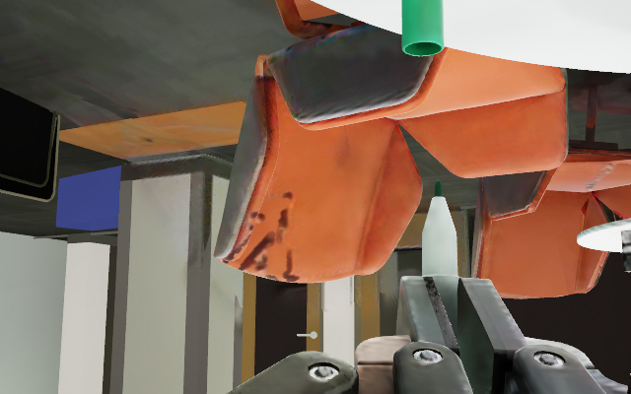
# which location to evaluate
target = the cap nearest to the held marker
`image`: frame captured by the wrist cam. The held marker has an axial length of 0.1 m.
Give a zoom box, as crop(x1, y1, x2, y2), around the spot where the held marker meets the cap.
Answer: crop(280, 10, 590, 320)
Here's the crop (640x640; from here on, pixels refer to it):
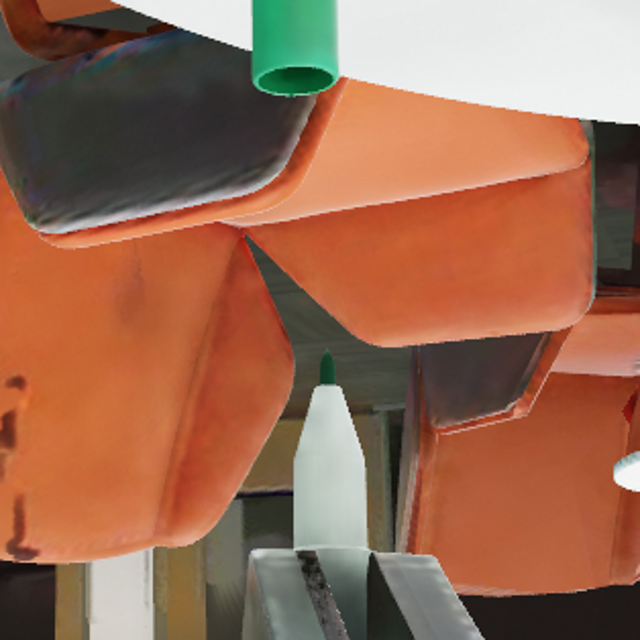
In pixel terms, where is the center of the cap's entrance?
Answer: (295, 80)
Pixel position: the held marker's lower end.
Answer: (327, 347)
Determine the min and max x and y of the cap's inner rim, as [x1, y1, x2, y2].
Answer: [258, 66, 333, 94]
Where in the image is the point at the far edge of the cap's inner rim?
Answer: (296, 94)
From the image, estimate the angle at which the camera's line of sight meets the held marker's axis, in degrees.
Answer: 75
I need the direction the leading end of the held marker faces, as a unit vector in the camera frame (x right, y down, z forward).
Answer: [0.02, -0.97, 0.24]
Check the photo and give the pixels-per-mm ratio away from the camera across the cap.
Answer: 3.0
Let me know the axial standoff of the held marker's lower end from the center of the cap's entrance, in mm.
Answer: 33.9
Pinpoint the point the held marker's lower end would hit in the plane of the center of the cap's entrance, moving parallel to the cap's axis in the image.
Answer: (322, 80)
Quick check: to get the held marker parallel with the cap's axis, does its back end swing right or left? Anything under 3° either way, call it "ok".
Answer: ok
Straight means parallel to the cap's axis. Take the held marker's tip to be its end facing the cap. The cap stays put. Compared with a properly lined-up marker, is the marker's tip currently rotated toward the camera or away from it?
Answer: The tip is rotated 4° away from the camera.
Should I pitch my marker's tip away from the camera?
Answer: No.
